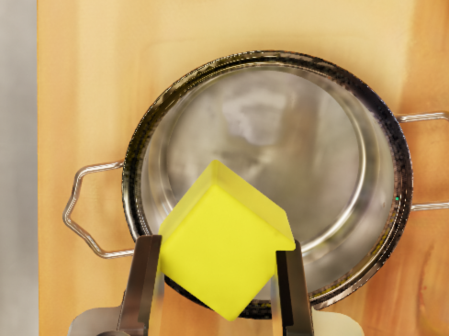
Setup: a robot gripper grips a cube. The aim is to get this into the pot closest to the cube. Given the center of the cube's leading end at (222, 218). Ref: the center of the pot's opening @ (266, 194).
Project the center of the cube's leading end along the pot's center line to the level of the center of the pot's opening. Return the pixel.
(222, 195)
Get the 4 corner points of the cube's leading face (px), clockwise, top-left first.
(214, 156), (287, 211), (230, 279), (158, 226)
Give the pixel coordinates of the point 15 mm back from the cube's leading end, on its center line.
(222, 236)
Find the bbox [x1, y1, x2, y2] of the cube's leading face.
[158, 156, 287, 279]
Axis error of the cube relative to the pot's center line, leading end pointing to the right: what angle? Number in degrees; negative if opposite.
-1
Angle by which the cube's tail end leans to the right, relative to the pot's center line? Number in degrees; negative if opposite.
1
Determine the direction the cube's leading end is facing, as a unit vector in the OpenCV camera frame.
[0.02, -0.18, 0.98]
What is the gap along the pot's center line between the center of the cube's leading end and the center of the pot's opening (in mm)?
19
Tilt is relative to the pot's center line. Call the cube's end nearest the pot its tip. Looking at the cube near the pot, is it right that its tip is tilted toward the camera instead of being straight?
No
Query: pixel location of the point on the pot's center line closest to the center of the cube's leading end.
(270, 218)
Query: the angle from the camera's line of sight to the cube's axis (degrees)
20
